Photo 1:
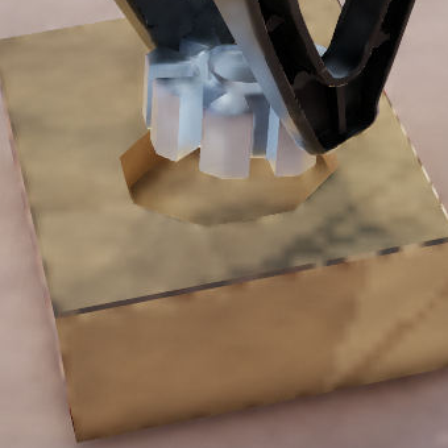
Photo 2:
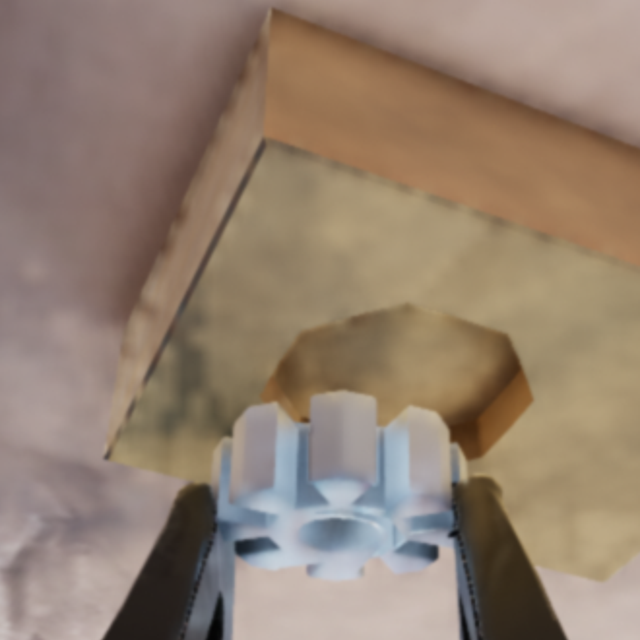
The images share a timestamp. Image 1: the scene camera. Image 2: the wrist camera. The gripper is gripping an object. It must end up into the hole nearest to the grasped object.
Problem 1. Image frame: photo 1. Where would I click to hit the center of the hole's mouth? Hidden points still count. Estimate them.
(228, 161)

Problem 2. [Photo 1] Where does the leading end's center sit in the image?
(241, 133)

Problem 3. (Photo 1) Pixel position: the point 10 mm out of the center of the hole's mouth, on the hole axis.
(223, 111)

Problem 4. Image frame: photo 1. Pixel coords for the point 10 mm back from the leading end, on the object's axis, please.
(245, 78)

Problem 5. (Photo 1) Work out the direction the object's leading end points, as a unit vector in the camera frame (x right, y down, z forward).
[-0.08, 0.85, 0.53]

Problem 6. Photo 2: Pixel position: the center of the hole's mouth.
(396, 398)

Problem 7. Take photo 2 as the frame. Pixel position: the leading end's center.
(339, 450)

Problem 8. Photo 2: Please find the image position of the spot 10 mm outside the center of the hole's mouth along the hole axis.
(400, 457)

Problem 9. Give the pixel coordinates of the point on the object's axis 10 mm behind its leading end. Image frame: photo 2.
(338, 521)

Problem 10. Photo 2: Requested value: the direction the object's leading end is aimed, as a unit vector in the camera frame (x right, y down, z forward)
[0.02, -0.85, 0.52]

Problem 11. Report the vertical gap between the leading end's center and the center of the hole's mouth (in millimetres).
10

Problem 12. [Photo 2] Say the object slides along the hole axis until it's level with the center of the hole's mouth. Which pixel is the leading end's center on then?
(339, 389)

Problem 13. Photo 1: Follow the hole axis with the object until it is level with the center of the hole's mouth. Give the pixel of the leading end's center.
(246, 185)

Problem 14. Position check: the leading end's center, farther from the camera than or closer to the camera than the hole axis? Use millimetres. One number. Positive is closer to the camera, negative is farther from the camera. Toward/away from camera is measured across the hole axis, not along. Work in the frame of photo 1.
8

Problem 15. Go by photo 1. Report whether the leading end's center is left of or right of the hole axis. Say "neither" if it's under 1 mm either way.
right

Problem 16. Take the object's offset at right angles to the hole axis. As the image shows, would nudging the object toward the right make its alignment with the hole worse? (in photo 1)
Yes

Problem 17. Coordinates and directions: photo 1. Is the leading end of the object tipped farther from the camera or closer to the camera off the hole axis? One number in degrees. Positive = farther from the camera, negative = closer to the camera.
-4

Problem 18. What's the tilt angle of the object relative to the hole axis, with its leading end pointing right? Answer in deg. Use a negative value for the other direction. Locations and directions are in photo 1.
-9

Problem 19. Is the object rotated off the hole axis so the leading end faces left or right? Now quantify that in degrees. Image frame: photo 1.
9° left
